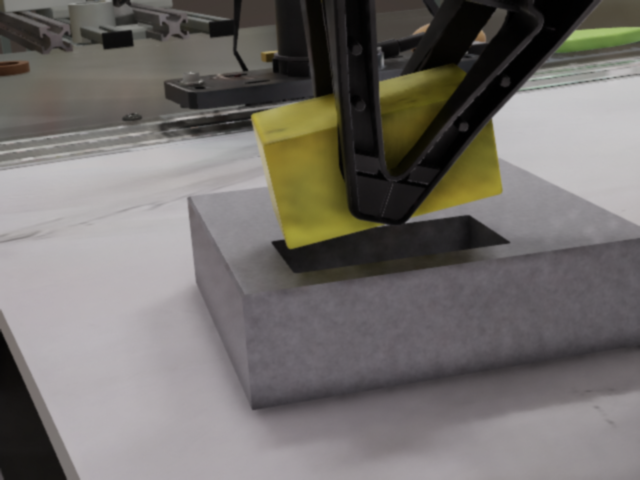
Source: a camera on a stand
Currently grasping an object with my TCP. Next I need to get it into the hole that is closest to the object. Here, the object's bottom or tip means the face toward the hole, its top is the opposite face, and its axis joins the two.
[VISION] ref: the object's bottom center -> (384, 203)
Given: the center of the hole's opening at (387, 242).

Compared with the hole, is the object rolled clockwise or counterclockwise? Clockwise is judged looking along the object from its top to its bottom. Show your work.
Across its bottom, its midline runs from (280, 230) to (486, 176)
Matched to the hole, that would run from (282, 233) to (483, 173)
So it's rolled about 5° clockwise
Answer: clockwise

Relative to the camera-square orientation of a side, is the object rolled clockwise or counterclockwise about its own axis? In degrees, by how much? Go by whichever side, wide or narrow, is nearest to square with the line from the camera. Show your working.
Across its bottom, its midline runs from (280, 230) to (486, 176)
Square to the camera, that would run from (279, 224) to (490, 181)
So it's rolled about 9° counterclockwise
Answer: counterclockwise, 9°

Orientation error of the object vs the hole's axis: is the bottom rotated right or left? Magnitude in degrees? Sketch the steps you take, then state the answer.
Bottom at (384, 203)
10 mm back along its center line: (377, 168)
If it were straight, that would be at (382, 166)
The difference has a component of 5.0 px left
At about 3.77 px/mm, that's 5.0 / 3.77 = 1.3 mm
Its top leans asin(1.3 / 10) = 7° that way, so its bottom points right
Answer: right, 7°

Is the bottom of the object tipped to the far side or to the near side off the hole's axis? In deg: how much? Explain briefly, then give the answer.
If it were straight, the object would be seen about 75° from end-on
It's seen about 68° from end-on
Its top leans 75 - 68 = 7° to the near side, so its bottom points to the far side
Answer: far side, 7°

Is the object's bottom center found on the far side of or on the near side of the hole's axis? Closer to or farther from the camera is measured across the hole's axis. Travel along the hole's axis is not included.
far side

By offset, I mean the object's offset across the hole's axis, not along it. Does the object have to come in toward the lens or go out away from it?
in

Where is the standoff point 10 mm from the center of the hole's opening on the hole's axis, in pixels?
(386, 206)

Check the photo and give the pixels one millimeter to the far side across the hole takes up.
1.1

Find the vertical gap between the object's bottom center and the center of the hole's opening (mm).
10.3 mm

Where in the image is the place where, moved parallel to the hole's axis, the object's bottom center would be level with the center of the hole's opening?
(386, 239)
